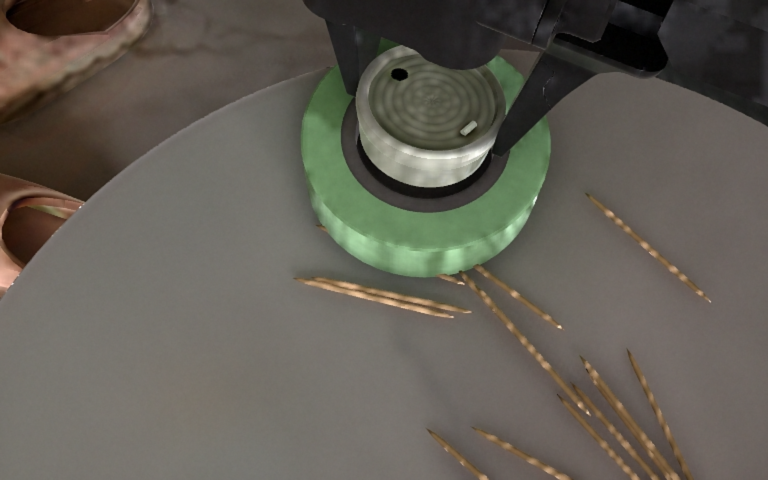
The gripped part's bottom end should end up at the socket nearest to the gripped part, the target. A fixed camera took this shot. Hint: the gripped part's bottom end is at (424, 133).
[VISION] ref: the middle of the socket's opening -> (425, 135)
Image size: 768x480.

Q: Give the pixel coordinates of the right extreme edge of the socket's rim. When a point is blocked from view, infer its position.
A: (496, 143)
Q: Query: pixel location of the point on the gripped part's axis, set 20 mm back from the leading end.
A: (432, 96)
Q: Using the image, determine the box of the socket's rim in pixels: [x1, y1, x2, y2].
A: [355, 76, 495, 198]
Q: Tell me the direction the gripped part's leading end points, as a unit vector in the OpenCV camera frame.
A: [-0.09, 0.50, 0.86]
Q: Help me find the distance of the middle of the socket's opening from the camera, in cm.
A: 31.2 cm
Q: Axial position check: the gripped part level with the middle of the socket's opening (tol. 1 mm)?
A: no
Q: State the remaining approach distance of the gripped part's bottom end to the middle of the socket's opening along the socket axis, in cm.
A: 0.9 cm
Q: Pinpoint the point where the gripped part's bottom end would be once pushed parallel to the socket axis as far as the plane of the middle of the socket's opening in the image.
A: (423, 145)
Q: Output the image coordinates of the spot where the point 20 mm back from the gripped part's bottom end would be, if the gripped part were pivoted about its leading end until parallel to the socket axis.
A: (428, 102)
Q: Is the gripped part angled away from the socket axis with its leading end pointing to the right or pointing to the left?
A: left
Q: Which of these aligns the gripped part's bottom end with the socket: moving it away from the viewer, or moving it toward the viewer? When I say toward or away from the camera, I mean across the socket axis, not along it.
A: away
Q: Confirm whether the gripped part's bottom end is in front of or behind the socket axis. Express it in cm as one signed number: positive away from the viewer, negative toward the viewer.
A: -0.5
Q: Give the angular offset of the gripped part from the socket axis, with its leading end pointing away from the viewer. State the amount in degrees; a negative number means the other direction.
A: -8
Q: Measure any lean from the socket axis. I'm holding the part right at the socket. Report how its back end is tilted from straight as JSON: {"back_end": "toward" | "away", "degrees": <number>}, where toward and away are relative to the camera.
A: {"back_end": "away", "degrees": 8}
